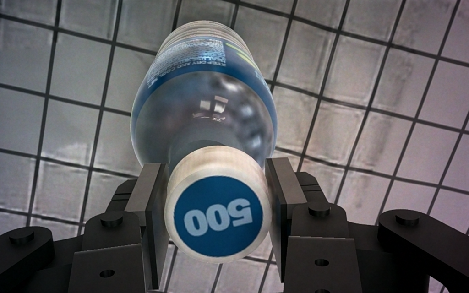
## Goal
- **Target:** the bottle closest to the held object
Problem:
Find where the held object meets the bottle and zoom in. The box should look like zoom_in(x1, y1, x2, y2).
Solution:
zoom_in(140, 60, 340, 260)
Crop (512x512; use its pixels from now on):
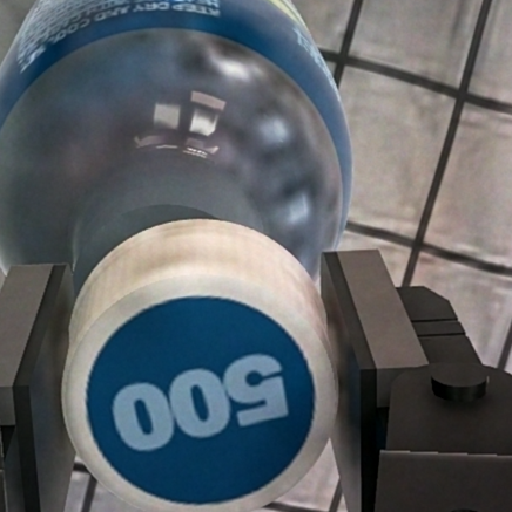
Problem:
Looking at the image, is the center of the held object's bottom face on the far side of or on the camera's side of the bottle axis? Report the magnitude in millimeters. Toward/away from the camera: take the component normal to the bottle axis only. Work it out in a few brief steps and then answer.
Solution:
Leading end at x=199, y=342, bottle at x=166, y=294
Gap along the axis ≈ 14.9 mm
Pushed straight on, it lands at x=196, y=294
Its miss has a component of 0.7 px away from the camera
Scale that way ≈ 7.03 px/mm
Offset = 0.7 / 7.03 = 0.1 mm
Final answer: 0.1 mm to the far side
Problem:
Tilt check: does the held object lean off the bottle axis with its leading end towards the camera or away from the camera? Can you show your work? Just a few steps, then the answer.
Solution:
Leading end at x=199, y=342
10 mm back along its center line: x=200, y=376
If it were straight, that would be at x=201, y=379
The difference has a component of 3.0 px towards the camera
At about 7.94 px/mm, that's 3.0 / 7.94 = 0.4 mm
Its tail end leans asin(0.4 / 10) = 2° that way, so its leading end points away from the camera
Final answer: away
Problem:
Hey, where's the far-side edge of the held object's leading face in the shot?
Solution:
x=202, y=458
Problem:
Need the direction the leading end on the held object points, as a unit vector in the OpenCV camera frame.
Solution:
[-0.04, -0.30, 0.95]
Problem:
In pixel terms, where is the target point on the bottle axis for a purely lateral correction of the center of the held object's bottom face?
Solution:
x=166, y=342
